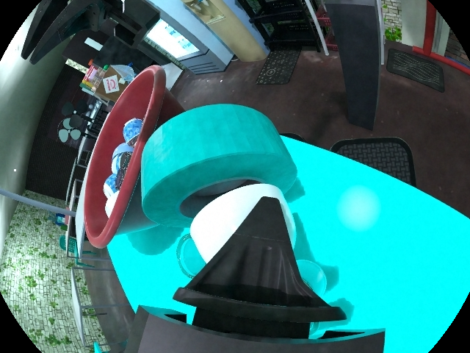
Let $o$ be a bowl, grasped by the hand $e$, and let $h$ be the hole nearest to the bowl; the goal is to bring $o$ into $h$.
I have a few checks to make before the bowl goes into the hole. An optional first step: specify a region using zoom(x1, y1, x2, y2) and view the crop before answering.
zoom(140, 120, 330, 310)
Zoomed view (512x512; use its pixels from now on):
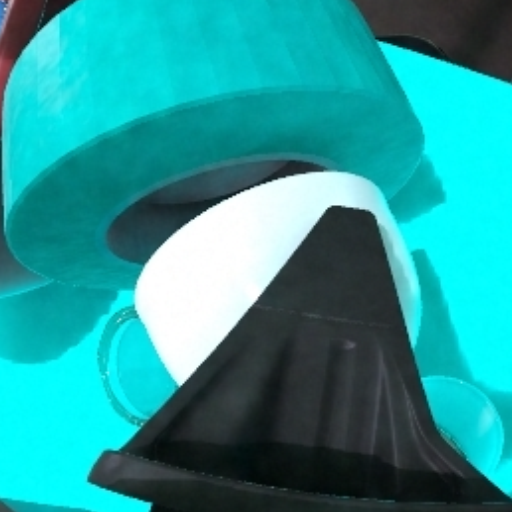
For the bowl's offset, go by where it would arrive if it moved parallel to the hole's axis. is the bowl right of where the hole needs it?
yes
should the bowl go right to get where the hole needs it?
no
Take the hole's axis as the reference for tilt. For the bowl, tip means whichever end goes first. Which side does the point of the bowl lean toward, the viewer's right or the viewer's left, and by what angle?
The viewer's left, 8°
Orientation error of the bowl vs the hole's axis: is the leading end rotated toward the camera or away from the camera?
Away
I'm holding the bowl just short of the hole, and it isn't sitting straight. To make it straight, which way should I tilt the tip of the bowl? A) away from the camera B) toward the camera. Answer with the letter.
B
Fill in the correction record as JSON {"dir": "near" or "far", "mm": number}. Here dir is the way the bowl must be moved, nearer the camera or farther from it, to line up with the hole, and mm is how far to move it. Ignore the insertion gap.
{"dir": "far", "mm": 16}
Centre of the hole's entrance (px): (225, 223)
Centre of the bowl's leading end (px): (266, 266)
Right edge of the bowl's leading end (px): (384, 214)
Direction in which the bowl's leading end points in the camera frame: [-0.38, -0.67, 0.64]
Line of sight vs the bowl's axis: 63°
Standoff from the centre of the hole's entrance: 24 mm
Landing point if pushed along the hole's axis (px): (246, 198)
